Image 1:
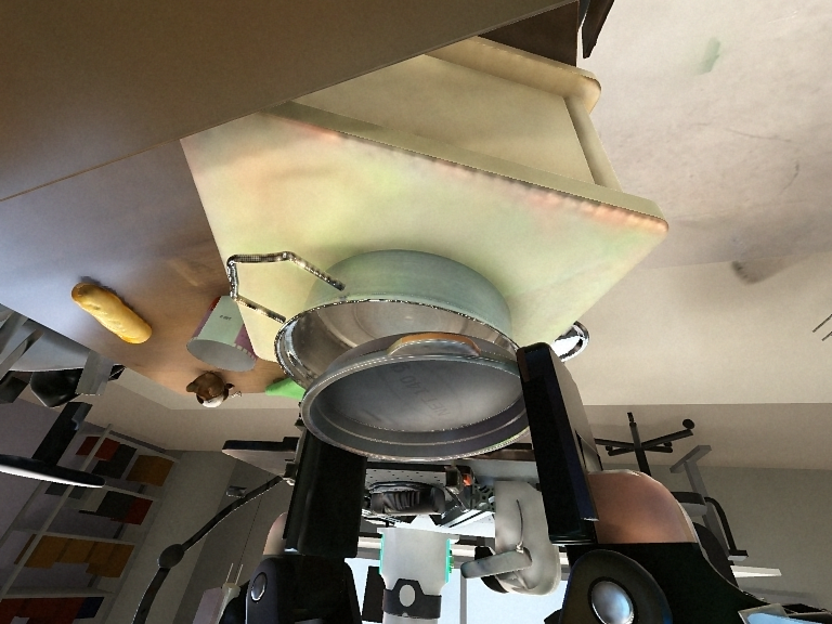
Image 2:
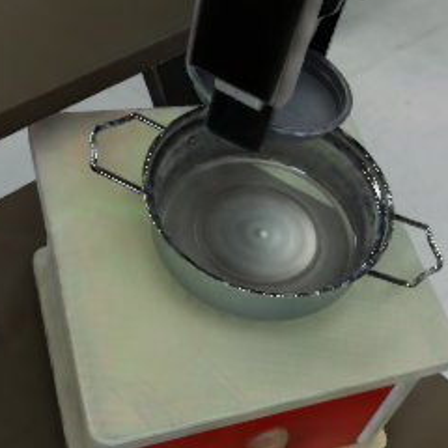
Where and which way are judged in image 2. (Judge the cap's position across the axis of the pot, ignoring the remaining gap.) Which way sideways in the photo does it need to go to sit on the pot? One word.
right
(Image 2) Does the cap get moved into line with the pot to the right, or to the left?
right
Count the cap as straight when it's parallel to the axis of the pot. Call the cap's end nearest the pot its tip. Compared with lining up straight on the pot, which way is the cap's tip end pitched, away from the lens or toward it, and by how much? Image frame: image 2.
Toward the lens, 8°
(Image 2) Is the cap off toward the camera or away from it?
away
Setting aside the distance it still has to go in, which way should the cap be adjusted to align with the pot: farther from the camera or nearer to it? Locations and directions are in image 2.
Nearer
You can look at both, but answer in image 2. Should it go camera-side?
Yes.
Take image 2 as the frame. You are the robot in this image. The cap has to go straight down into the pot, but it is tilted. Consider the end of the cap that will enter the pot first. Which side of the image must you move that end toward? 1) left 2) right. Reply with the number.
2
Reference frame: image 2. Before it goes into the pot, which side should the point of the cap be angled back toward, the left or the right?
It should be angled back toward the right.
